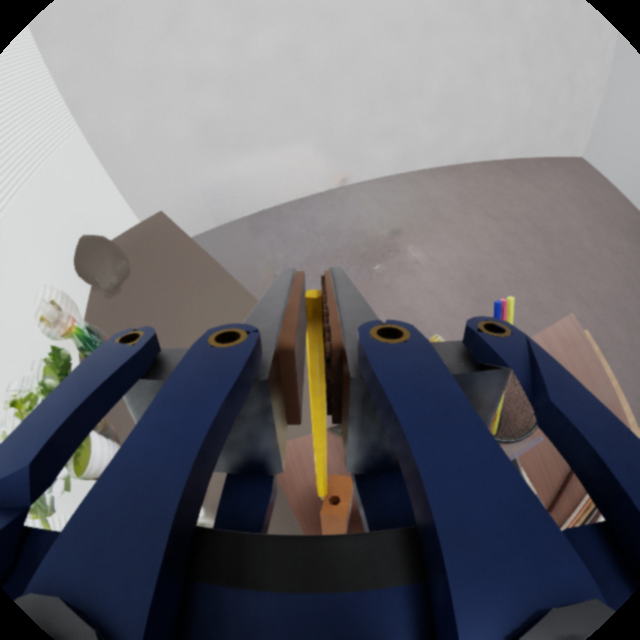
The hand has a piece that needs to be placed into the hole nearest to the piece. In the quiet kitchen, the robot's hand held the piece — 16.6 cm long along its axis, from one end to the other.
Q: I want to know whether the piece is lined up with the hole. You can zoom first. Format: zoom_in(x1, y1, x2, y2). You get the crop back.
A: zoom_in(280, 460, 380, 560)
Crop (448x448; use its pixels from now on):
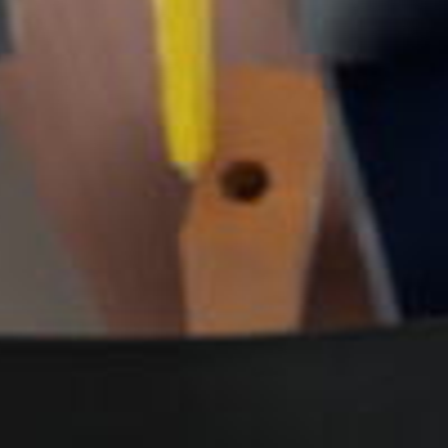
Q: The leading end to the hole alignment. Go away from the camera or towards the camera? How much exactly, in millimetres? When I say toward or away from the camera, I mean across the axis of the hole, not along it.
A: 0.4 mm towards
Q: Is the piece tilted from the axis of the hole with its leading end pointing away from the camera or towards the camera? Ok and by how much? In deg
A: 4° away
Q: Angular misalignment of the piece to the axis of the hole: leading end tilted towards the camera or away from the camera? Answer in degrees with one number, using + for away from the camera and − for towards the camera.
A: 4
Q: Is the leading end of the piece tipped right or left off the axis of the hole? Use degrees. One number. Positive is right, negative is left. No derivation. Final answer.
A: -1
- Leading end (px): (190, 176)
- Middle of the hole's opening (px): (244, 181)
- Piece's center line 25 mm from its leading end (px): (187, 113)
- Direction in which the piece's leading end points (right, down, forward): [0.03, 0.86, 0.51]
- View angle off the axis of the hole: 28°
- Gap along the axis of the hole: 2.1 mm
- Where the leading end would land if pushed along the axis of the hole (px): (190, 181)
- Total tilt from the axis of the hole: 4°
